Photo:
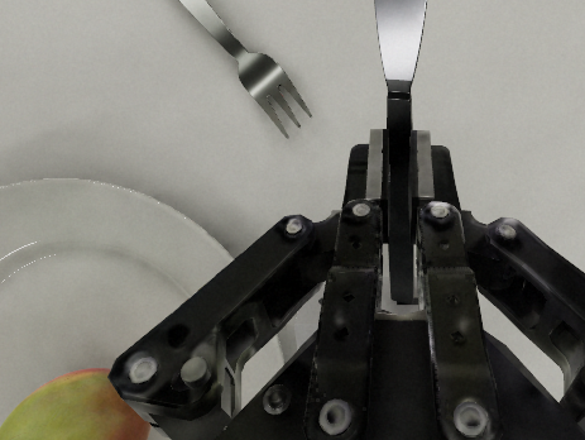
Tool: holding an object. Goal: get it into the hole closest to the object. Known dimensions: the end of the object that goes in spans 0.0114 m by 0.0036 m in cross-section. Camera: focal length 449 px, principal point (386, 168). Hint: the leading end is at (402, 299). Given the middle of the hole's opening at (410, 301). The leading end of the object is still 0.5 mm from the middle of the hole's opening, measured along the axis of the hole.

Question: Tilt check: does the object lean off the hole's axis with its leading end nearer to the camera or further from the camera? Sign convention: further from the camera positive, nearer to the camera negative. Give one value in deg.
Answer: 10

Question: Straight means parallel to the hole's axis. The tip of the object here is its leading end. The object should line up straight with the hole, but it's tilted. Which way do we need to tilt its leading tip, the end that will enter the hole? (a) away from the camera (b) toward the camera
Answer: b

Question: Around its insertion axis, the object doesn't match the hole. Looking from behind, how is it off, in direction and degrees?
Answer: Clockwise by 12°

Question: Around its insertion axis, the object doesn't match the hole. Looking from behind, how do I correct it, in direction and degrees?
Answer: Counter-clockwise by 12°

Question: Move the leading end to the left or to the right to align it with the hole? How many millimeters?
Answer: 3.8 mm right

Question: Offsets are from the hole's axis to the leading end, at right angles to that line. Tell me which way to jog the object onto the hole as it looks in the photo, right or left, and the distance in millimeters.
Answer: Right, 3.8 millimeters

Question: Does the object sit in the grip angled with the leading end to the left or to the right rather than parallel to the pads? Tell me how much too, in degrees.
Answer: 1° right

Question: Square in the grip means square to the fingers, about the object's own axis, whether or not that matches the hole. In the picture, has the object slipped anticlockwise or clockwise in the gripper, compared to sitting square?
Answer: clockwise

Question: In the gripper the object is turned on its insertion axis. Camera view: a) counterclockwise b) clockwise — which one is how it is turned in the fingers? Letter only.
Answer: b

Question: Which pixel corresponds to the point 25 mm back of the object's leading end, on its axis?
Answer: (402, 264)

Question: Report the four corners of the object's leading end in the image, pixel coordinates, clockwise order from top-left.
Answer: (392, 295), (414, 299), (412, 304), (390, 300)

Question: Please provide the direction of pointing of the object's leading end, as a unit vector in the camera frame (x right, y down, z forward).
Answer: [0.03, 0.82, 0.57]

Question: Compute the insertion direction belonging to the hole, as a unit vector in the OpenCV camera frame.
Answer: [0.02, 0.91, 0.41]

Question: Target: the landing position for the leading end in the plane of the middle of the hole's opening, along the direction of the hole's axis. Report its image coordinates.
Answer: (402, 300)

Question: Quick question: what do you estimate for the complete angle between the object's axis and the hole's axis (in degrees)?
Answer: 10
